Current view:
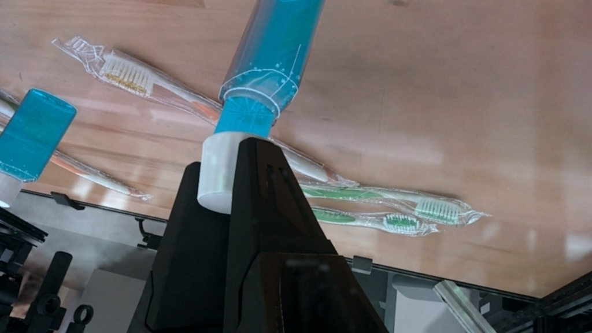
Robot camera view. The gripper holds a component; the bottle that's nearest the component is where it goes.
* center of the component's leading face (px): (241, 148)
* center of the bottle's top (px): (237, 145)
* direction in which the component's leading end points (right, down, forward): [0.04, -0.92, 0.38]
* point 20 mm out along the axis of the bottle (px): (218, 199)
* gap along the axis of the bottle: 5.2 mm
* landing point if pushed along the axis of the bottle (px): (246, 134)

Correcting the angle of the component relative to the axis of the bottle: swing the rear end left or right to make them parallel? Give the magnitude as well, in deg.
left, 12°

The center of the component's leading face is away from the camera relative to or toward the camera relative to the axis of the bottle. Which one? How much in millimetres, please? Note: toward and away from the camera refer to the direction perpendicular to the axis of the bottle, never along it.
toward, 9.5 mm

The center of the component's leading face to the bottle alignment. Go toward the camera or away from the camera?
away

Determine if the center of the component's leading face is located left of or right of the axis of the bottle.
right

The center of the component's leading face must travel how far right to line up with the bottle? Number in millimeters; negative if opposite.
-1.3
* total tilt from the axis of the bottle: 12°
